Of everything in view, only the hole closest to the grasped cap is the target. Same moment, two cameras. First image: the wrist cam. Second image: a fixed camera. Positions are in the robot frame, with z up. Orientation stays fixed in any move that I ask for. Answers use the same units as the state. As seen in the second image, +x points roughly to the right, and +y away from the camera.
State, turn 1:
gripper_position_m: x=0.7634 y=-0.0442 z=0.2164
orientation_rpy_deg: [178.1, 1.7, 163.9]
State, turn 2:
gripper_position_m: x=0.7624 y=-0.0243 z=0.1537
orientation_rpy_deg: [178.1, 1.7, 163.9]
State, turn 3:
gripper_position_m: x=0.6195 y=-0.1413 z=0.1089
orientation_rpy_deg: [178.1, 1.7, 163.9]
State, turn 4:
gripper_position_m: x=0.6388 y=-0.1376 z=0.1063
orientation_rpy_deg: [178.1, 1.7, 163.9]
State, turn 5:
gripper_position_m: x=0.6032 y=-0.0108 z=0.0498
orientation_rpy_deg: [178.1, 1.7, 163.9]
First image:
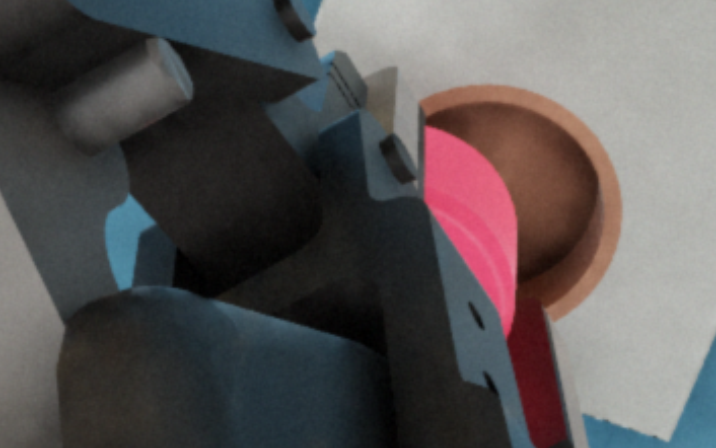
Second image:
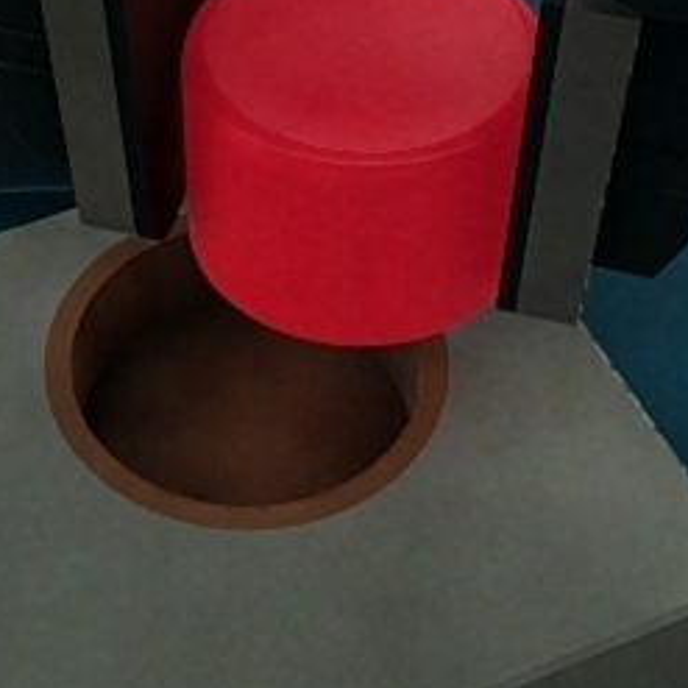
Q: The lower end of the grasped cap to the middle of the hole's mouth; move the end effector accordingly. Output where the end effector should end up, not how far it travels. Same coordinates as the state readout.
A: x=0.5934 y=-0.0166 z=0.0368
